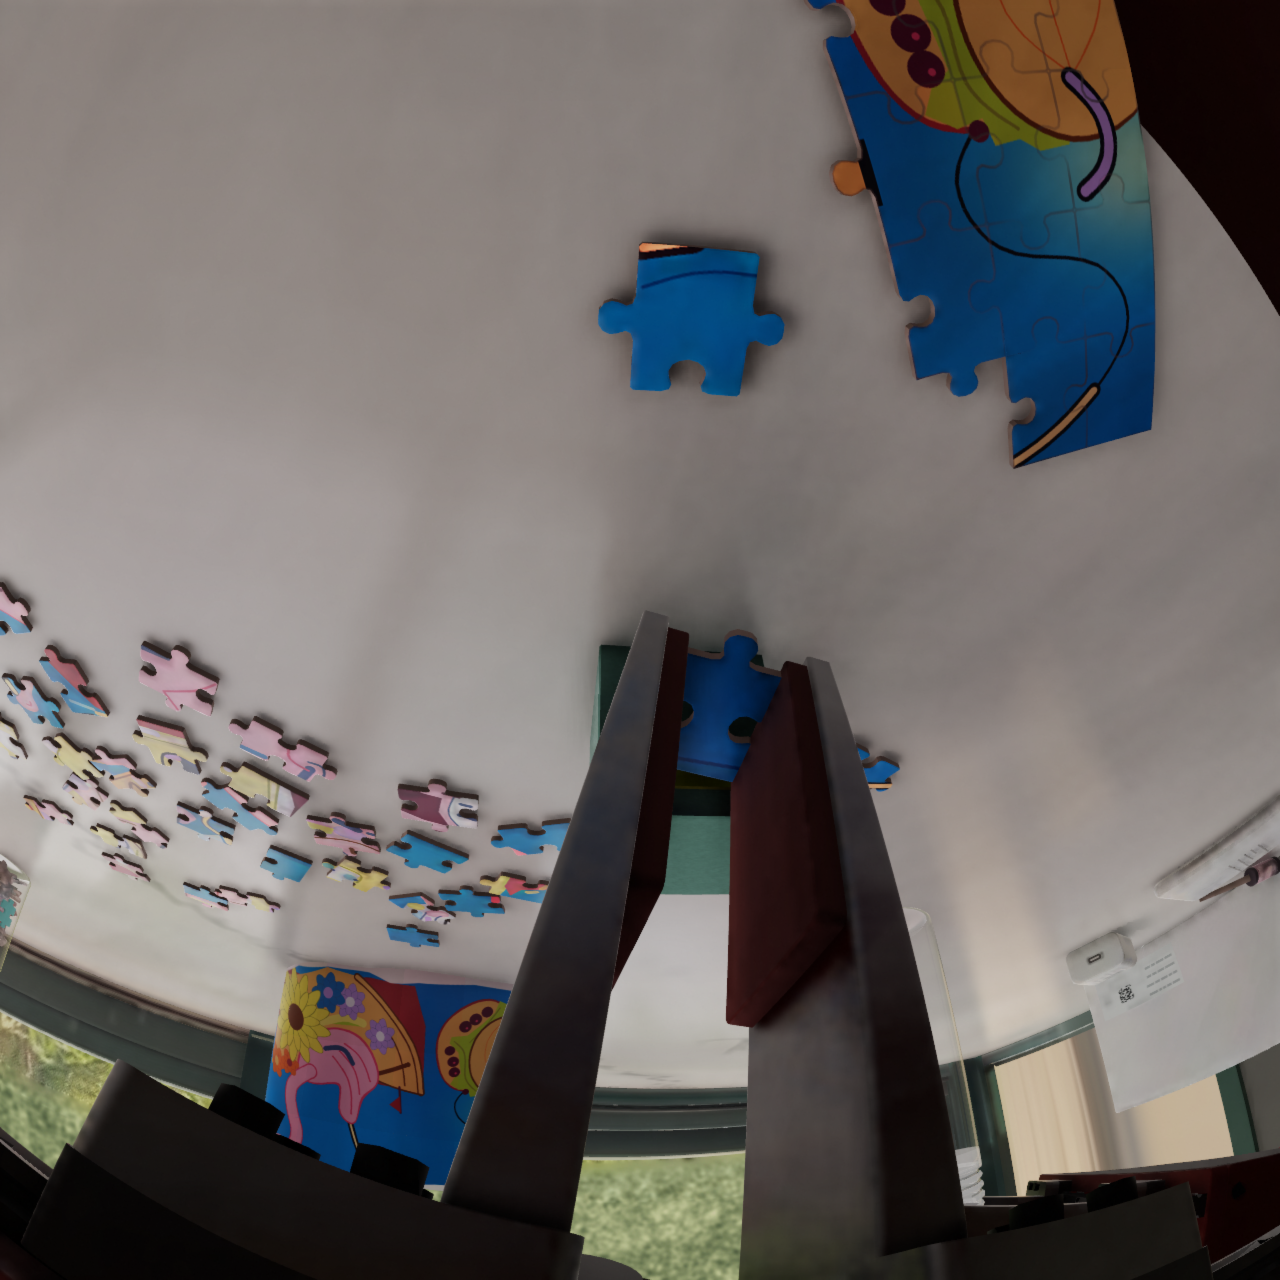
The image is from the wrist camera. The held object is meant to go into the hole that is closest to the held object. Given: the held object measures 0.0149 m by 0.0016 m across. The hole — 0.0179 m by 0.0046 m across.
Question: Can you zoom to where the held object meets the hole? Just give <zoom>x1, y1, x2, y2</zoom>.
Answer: <zoom>570, 590, 870, 890</zoom>
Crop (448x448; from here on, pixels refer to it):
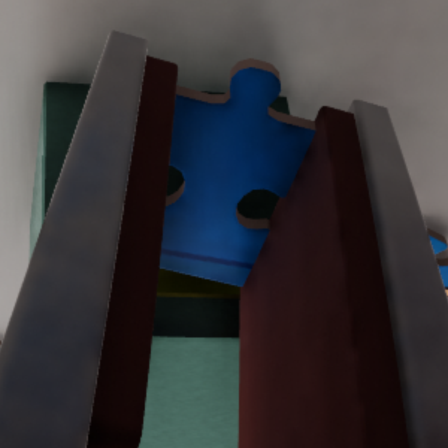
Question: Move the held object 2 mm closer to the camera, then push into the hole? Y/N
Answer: No. That move goes the wrong way. Tilt the held object's back end 4.0° left and 12.3° closer to the camera, pivoting on its leading end. Twist it 8.9° counterclockwise, as seen from its back end. Move the held object 2 mm farther from the camera. Then slide it straight in.
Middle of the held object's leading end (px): (179, 268)
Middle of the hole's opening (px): (178, 274)
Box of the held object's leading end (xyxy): [107, 245, 250, 289]
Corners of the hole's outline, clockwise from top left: (93, 253), (258, 259), (264, 294), (94, 289)
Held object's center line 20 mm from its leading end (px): (244, 109)
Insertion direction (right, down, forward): [-0.12, 0.72, 0.69]
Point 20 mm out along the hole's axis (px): (217, 148)
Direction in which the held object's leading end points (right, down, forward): [-0.24, 0.81, 0.53]
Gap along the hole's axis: 4 mm
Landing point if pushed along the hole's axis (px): (173, 288)
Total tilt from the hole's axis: 13.0°
